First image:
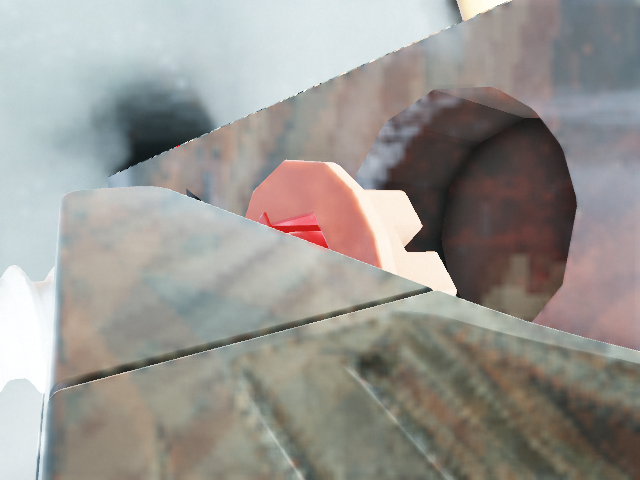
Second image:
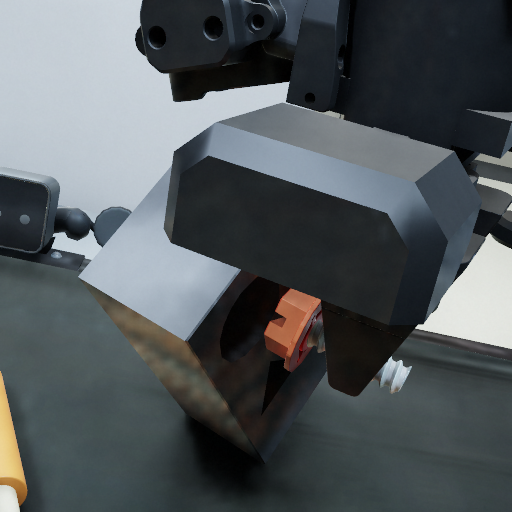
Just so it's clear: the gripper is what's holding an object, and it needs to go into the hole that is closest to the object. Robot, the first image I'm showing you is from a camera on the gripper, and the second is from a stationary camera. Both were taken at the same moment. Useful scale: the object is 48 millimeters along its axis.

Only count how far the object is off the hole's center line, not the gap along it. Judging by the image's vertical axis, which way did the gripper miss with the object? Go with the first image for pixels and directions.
Down
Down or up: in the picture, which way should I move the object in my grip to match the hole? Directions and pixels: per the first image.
up
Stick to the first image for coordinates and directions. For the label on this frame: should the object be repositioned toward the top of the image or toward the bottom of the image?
Top
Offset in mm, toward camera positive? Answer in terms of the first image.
-5.2 mm
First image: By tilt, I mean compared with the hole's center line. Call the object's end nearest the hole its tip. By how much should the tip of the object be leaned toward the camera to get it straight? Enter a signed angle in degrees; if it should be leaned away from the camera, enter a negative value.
-9°
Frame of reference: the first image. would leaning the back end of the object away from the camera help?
no
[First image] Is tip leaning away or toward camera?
toward
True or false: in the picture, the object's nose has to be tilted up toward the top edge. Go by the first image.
False
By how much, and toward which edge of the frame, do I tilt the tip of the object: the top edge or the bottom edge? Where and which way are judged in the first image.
3° toward the bottom edge
